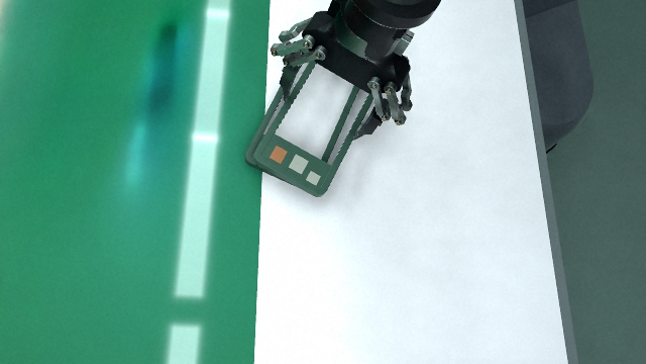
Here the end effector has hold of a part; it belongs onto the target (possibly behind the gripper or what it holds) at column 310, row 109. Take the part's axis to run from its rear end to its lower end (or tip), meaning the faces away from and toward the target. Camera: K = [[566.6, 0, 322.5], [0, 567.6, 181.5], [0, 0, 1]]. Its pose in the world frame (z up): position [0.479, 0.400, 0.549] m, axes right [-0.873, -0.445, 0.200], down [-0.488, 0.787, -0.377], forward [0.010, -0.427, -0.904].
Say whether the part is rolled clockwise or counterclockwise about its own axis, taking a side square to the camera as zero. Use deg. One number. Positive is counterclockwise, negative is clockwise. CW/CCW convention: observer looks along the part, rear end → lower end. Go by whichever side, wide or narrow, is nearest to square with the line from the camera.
-1
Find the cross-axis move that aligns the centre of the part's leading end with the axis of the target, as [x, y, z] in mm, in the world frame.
[14.9, -7.1, 0.0]
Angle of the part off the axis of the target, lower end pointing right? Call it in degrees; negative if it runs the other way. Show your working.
Lower end at [321, 115]
10 mm back along its center line: [324, 111]
If it were straight, that would be at [323, 111]
The difference has a component of 0.6 px right
At about 1.01 px/mm, that's 0.6 / 1.01 = 0.6 mm
Its rear end leans asin(0.6 / 10) = 3° that way, so its lower end points left
Final answer: -3
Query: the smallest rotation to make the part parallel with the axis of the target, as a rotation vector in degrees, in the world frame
[-2, 3, 0]
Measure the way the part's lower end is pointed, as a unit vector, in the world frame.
[0.05, 0.03, -1.00]
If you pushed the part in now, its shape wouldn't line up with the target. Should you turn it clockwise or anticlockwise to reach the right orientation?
Turn it anticlockwise.
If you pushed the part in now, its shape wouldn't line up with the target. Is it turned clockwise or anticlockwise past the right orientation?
It's turned clockwise past it.
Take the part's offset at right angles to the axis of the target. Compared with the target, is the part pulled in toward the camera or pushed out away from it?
Pulled in
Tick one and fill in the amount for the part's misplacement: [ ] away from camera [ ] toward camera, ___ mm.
Toward camera, 9.3 mm
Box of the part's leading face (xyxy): [249, 41, 384, 200]
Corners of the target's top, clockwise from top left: [305, 35], [370, 65], [314, 192], [242, 159]
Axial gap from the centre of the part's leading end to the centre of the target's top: 11.8 mm
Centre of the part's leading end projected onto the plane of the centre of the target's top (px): [319, 121]
